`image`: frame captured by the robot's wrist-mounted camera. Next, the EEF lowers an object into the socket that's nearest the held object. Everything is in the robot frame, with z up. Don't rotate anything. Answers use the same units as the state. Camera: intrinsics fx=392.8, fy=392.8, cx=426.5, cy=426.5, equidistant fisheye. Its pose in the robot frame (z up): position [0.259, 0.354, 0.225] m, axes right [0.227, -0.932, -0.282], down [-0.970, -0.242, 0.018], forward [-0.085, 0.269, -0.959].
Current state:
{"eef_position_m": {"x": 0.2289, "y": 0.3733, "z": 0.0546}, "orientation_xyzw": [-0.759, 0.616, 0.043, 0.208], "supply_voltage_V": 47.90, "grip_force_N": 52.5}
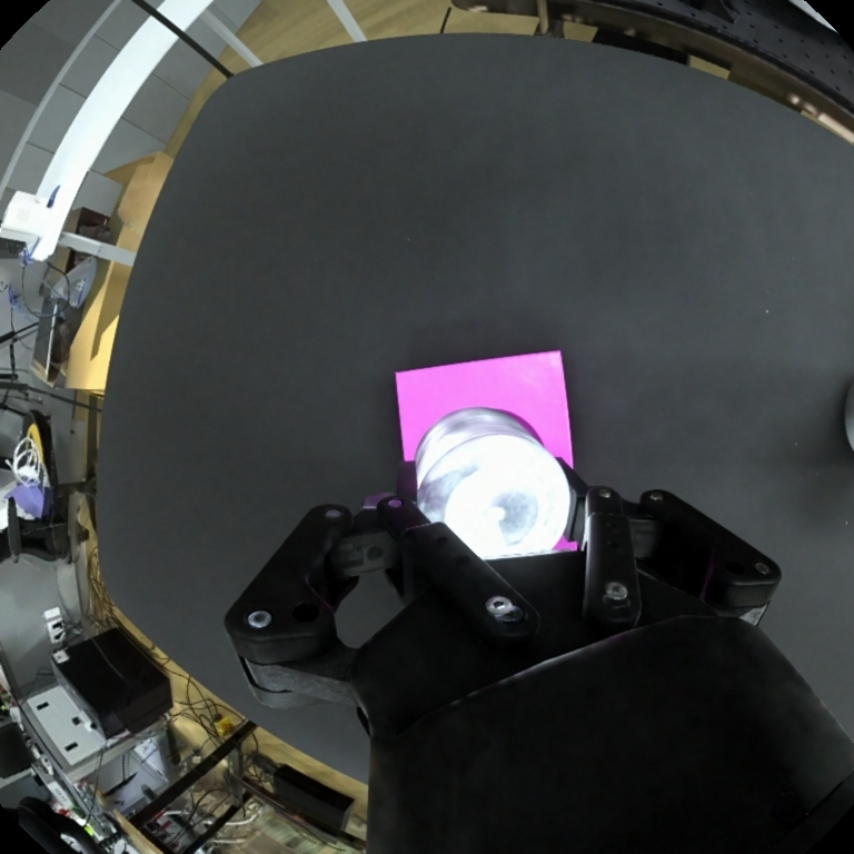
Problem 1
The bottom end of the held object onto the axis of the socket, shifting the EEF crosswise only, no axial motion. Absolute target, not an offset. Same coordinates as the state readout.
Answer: {"x": 0.2278, "y": 0.3685, "z": 0.0546}
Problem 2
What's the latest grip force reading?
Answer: 52.5 N
